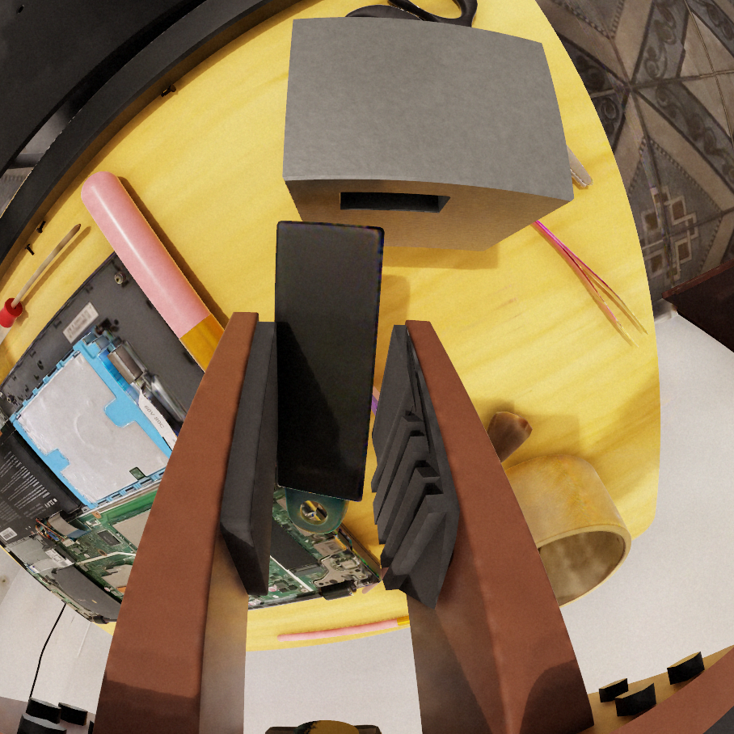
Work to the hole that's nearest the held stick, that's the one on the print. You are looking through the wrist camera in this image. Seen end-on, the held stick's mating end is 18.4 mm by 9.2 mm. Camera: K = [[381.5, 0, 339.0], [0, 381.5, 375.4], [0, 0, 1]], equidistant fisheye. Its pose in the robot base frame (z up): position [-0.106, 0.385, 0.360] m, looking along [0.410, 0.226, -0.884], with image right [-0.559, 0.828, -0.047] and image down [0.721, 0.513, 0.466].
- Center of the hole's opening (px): x=393, y=202
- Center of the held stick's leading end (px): x=333, y=223
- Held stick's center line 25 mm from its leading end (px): x=324, y=358
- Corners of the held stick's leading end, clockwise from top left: x=276, y=220, x=385, y=226, x=384, y=228, x=288, y=222
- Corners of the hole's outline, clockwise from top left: x=339, y=191, x=451, y=196, x=438, y=213, x=340, y=209
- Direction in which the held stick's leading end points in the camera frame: [0.07, -0.93, -0.35]
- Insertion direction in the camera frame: [0.00, -0.99, -0.12]
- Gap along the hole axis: 4 mm
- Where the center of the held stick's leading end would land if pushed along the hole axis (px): x=333, y=200
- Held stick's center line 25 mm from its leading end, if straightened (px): x=332, y=365
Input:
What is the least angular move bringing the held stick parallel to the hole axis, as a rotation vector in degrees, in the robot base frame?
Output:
[7, -12, 4]
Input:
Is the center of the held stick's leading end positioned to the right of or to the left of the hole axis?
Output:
Left
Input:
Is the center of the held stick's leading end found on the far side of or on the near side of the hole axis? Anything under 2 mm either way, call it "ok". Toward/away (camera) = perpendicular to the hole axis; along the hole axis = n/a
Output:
ok
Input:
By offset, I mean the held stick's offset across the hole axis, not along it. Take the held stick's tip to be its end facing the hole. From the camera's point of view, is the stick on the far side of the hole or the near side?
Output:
The near side
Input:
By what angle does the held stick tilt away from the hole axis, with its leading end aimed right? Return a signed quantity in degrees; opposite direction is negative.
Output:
+4
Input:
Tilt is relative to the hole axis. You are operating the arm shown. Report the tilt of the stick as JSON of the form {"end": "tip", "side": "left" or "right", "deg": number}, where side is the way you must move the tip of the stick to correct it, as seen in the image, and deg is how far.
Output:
{"end": "tip", "side": "left", "deg": 4}
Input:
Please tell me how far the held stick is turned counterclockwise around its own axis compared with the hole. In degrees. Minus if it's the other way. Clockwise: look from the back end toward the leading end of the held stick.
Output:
+4
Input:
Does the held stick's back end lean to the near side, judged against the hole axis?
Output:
No
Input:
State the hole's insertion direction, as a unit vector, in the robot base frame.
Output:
[-0.77, -0.53, -0.36]
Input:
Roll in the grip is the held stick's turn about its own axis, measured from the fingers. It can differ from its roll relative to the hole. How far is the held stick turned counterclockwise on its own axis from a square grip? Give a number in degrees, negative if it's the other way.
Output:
+10
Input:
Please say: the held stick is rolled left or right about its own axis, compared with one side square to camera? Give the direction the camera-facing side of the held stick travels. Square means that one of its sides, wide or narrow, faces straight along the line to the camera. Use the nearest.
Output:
Left
